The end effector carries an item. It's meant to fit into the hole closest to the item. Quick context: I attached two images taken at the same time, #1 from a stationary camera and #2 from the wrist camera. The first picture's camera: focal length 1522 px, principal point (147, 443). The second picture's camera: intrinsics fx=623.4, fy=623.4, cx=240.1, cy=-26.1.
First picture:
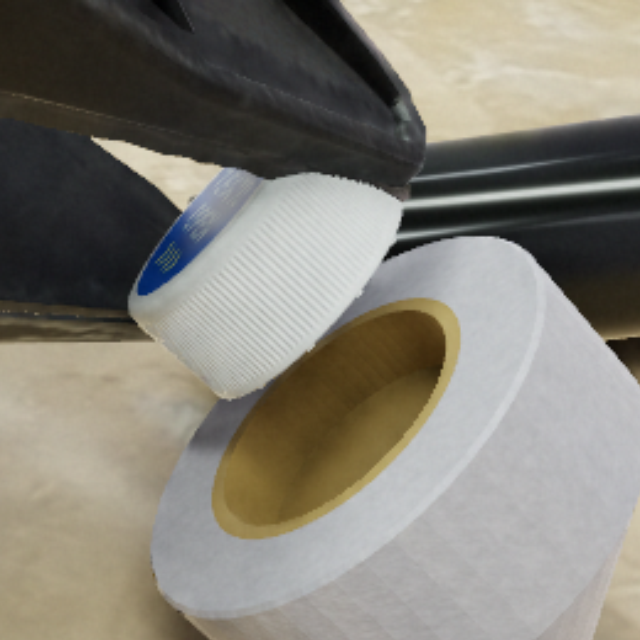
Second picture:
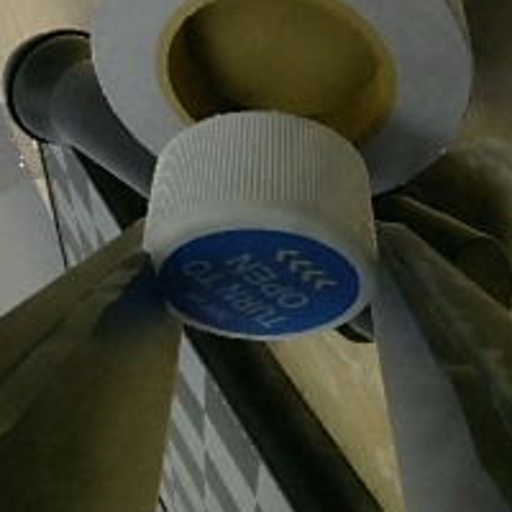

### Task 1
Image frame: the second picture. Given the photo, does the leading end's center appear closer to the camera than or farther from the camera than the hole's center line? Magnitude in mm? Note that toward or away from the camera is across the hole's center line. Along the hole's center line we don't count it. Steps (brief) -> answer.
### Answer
The second picture: leading end at (260, 181), hole at (271, 82)
The first picture: leading end at (308, 298), hole at (330, 415)
Let g be the gap along the axis, d the offset away from the second picture's camera, and s the offset to the right in the second picture
s ≈ 1.3 mm
In the second picture it looks 14.1 mm out along the axis: 0.68 g + 0.73 d - 0.01 s = 14.1
In the first picture it looks 7.5 mm across the axis (right is positive): 0.72 d - 0.7 s = 7.5
Solving: g = 8.2 mm, d = 11.7 mm
Answer: 11.7 mm farther

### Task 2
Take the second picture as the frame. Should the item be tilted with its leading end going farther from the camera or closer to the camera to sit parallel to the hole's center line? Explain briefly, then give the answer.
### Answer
Leading end at (260, 181)
10 mm back along its center line: (259, 246)
If it were straight, that would be at (248, 243)
The difference has a component of 1.5 px farther from the camera
At about 4.6 px/mm, that's 1.5 / 4.6 = 0.3 mm
Its tail end leans asin(0.3 / 10) = 2° that way, so its leading end points closer to the camera
Answer: farther

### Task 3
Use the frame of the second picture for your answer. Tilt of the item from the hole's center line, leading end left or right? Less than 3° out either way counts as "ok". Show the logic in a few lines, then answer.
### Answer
Leading end at (260, 181)
10 mm back along its center line: (259, 246)
If it were straight, that would be at (248, 243)
The difference has a component of 11.0 px right
At about 7.74 px/mm, that's 11.0 / 7.74 = 1.4 mm
Its tail end leans asin(1.4 / 10) = 8° that way, so its leading end points left
Answer: left
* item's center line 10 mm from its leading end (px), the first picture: (244, 241)
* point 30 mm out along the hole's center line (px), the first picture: (149, 229)
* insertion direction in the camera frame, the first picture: [0.67, 0.64, 0.37]
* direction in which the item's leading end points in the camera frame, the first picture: [0.74, 0.62, 0.25]
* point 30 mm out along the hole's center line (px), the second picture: (231, 275)
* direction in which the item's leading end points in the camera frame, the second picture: [0.05, -0.58, 0.81]
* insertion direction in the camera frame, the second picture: [0.18, -0.53, 0.83]
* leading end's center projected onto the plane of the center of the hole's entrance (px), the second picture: (269, 138)
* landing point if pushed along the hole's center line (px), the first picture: (352, 346)
